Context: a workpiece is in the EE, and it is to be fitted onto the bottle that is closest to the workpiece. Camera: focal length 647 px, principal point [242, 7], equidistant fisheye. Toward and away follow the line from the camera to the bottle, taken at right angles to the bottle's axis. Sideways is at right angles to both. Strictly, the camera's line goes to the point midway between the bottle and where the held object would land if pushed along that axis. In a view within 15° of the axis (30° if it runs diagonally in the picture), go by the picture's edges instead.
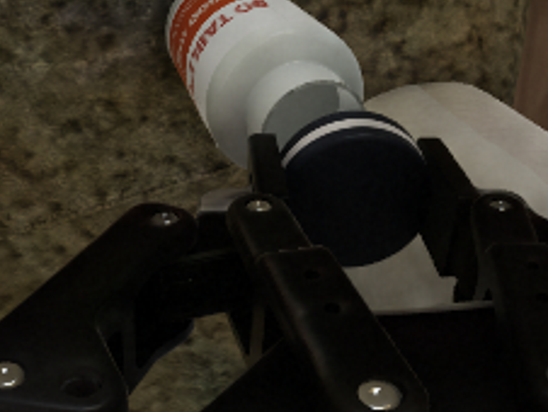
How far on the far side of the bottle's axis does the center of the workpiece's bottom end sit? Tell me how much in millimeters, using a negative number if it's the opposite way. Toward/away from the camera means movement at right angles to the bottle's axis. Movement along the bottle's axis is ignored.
8.2
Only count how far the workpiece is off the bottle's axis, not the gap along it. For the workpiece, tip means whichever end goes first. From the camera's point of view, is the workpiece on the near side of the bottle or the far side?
The far side.
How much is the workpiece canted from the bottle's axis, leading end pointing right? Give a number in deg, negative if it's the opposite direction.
12
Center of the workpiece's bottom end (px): [347, 177]
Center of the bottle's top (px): [315, 133]
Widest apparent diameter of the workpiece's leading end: 151 px
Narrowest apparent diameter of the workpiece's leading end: 126 px
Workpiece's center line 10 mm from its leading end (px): [354, 197]
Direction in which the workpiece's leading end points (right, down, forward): [-0.01, -0.27, 0.96]
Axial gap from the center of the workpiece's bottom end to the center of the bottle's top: 13.7 mm
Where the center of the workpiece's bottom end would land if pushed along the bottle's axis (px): [328, 154]
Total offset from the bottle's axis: 8.3 mm
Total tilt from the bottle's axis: 15°
